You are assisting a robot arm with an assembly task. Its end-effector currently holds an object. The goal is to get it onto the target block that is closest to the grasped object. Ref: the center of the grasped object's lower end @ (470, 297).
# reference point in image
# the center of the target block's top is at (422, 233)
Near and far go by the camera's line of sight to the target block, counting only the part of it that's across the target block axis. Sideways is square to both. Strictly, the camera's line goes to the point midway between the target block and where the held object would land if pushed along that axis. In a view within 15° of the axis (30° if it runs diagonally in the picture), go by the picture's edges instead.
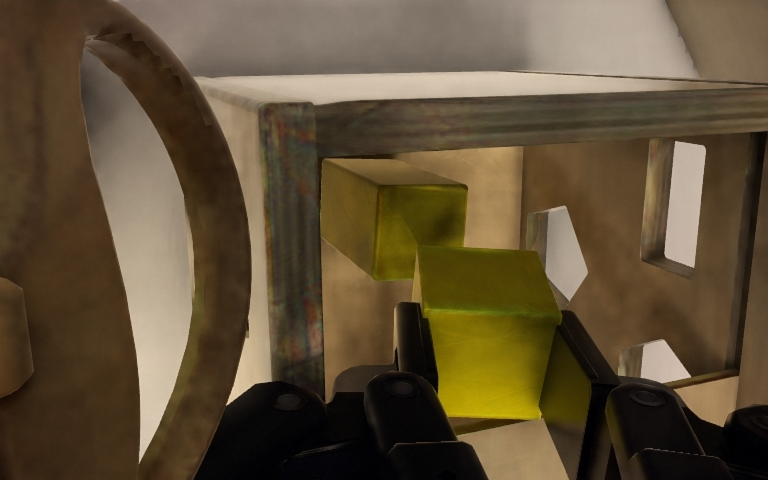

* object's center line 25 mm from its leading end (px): (483, 359)
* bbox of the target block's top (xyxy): [373, 184, 470, 282]
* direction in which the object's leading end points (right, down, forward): [-0.01, -0.48, 0.88]
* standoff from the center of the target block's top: 39.4 mm
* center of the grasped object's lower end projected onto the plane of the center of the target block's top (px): (409, 257)
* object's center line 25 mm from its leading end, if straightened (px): (522, 331)
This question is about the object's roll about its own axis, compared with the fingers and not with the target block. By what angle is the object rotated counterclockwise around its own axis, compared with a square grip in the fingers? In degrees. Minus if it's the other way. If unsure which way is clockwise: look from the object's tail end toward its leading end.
+1
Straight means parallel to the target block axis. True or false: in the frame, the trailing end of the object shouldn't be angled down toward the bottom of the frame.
True
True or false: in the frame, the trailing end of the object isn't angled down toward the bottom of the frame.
False
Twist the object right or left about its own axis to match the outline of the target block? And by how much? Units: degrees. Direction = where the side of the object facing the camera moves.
right, 3°
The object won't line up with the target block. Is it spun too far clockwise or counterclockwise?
It's spun 3° too far counterclockwise.
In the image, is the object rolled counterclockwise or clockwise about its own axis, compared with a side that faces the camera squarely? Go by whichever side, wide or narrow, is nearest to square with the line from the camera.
clockwise
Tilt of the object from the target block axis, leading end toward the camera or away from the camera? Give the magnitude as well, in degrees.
away, 9°
